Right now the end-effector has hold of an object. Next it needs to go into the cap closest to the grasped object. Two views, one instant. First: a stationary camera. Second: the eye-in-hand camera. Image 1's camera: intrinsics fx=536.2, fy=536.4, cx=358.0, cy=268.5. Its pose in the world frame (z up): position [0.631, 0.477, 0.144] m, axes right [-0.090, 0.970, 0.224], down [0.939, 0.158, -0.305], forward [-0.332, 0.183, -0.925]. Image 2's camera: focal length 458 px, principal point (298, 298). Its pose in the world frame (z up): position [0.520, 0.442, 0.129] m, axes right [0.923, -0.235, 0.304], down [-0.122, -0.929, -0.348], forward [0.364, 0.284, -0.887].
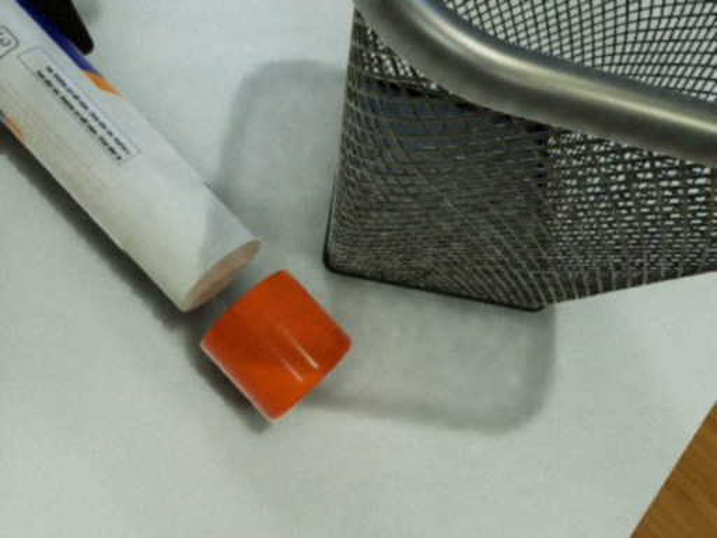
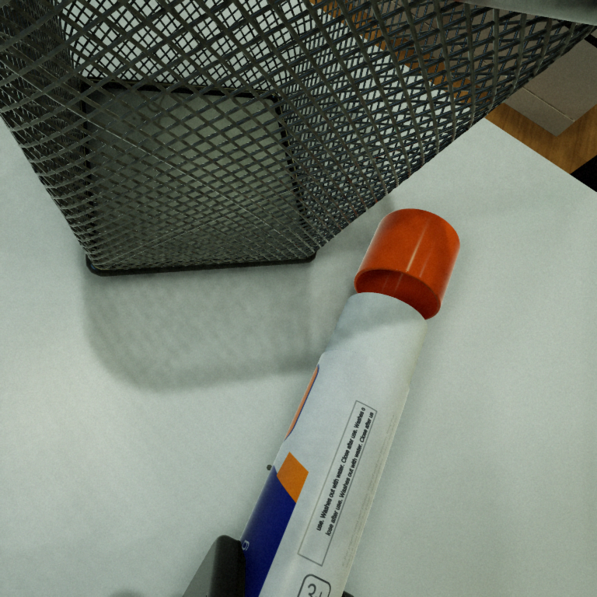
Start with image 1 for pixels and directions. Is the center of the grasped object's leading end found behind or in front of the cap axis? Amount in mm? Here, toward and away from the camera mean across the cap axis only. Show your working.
Image 1: leading end at (221, 276), cap at (244, 307)
Image 2: leading end at (385, 318), cap at (395, 296)
Let g be the gap along the axis, d the offset away from image 1's camera, and s the offset to the right in image 1
s ≈ 1.1 mm
In image 1 it looks 9.4 mm out along the axis: 0.99 g - 0.17 d = 9.4
In image 2 it looks 7.1 mm out along the axis: 0.85 g + 0.46 d - 0.26 s = 7.1
Solving: g = 9.3 mm, d = -1.1 mm
Answer: in front, 1.1 mm

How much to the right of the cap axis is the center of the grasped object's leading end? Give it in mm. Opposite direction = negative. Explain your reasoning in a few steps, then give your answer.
Leading end at (221, 276), cap at (244, 307)
Gap along the axis ≈ 9.3 mm
Pushed straight in, it lands at (247, 303)
Its miss has a component of 4.6 px to the right
Scale that way ≈ 4.21 px/mm
Offset = 4.6 / 4.21 = 1.1 mm
Answer: 1.1

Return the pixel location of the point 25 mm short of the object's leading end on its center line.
(152, 202)

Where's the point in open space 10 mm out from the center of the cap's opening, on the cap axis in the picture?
(217, 278)

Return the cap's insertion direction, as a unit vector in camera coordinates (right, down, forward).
[0.69, 0.72, -0.07]

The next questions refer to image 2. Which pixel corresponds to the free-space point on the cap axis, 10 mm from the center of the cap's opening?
(384, 322)

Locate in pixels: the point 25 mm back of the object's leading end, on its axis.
(356, 393)

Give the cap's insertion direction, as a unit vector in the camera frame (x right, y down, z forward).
[0.41, -0.80, 0.45]

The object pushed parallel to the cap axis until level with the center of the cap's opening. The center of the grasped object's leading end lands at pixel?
(395, 293)

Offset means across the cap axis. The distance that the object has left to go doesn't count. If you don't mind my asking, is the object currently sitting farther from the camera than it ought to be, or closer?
closer
